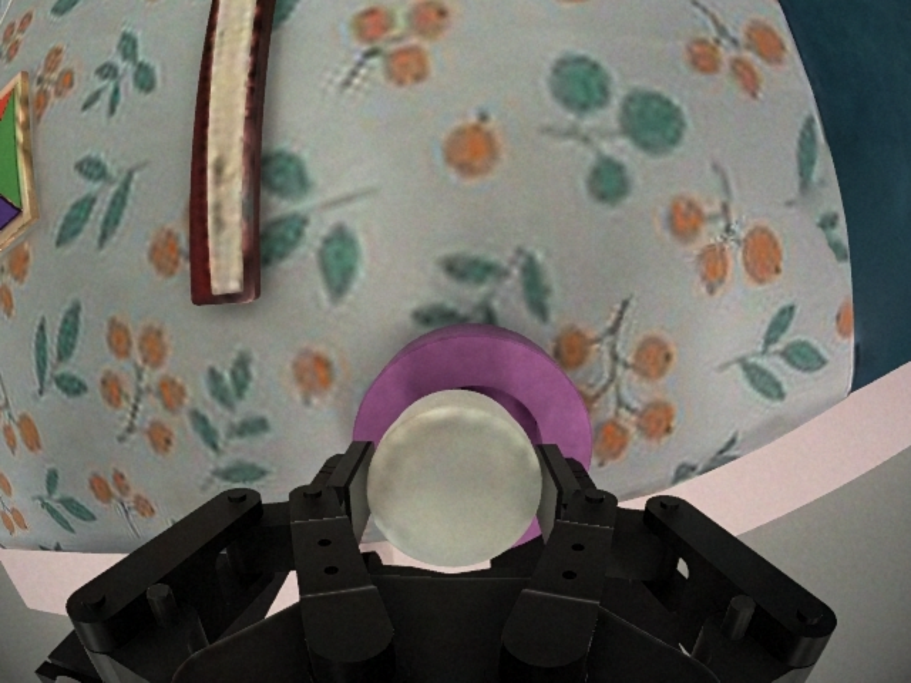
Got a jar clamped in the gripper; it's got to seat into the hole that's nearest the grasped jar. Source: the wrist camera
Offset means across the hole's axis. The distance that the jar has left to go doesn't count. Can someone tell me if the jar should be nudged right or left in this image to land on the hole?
It should be nudged right.

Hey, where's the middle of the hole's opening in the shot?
(472, 455)

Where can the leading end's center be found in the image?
(454, 457)

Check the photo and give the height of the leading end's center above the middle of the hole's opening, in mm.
21.0 mm

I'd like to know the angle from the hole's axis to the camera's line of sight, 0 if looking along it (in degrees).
24°

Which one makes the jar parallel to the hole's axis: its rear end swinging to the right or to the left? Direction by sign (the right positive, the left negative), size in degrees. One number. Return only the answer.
-1

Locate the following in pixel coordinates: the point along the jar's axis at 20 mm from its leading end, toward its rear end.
(452, 481)

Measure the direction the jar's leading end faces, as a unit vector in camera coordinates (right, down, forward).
[0.02, -0.15, 0.99]

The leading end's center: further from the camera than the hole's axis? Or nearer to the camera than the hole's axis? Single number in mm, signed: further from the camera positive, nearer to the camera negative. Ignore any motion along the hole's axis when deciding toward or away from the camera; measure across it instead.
-8.3

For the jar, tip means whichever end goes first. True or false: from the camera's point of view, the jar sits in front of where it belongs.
True

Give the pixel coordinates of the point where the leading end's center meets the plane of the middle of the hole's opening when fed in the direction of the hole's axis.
(455, 436)
